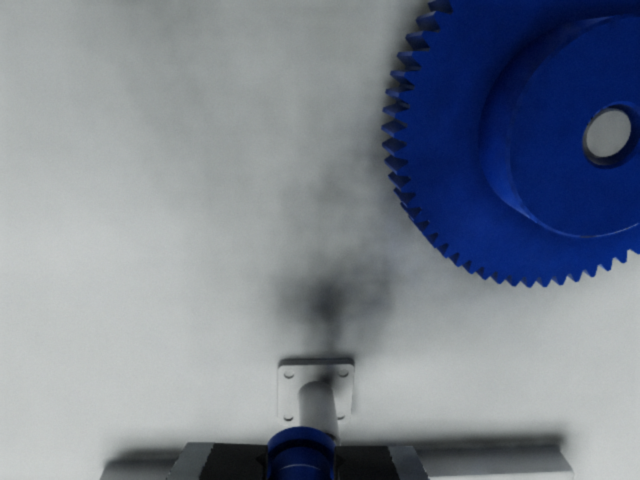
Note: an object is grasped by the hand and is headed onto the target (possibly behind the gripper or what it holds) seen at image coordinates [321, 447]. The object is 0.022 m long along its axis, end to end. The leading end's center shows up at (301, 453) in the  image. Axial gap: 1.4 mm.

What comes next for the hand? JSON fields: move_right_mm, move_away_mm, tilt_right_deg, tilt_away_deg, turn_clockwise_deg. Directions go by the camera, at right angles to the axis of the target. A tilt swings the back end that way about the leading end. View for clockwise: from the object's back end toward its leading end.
{"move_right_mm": 4.1, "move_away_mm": 0.3, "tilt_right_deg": 4, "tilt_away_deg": 2, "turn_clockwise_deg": 0}

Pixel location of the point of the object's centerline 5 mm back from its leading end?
(300, 474)

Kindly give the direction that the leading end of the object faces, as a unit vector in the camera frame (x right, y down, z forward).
[-0.01, -0.35, 0.94]

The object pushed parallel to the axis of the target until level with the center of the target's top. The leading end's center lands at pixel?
(300, 448)

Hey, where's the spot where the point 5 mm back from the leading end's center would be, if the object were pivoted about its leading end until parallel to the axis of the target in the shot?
(302, 475)

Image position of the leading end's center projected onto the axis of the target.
(321, 452)

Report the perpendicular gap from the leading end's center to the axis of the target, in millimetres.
4.1

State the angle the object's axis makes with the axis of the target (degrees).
4
